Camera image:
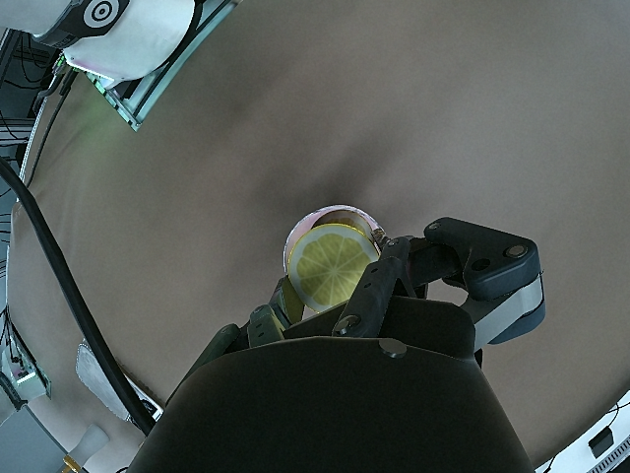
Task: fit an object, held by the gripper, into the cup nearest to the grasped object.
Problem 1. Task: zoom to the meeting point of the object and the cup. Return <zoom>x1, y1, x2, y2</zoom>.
<zoom>250, 160, 440, 350</zoom>
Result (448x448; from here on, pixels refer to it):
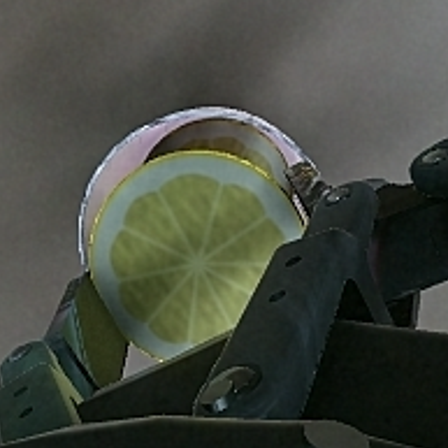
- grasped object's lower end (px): (199, 260)
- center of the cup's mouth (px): (206, 242)
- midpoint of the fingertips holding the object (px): (194, 249)
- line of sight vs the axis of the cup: 18 degrees
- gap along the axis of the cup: 16.5 mm
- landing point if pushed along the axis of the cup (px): (203, 241)
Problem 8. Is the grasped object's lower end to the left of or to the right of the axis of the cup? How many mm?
left, 0.7 mm
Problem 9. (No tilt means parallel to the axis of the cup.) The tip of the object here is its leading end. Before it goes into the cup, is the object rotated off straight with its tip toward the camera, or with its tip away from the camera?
It's rotated with its tip away from the camera.
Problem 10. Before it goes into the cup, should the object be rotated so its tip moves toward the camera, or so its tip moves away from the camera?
It should be rotated so its tip moves toward the camera.
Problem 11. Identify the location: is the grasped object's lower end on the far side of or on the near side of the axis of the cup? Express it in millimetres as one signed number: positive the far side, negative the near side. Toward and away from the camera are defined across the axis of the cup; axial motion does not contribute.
-0.1
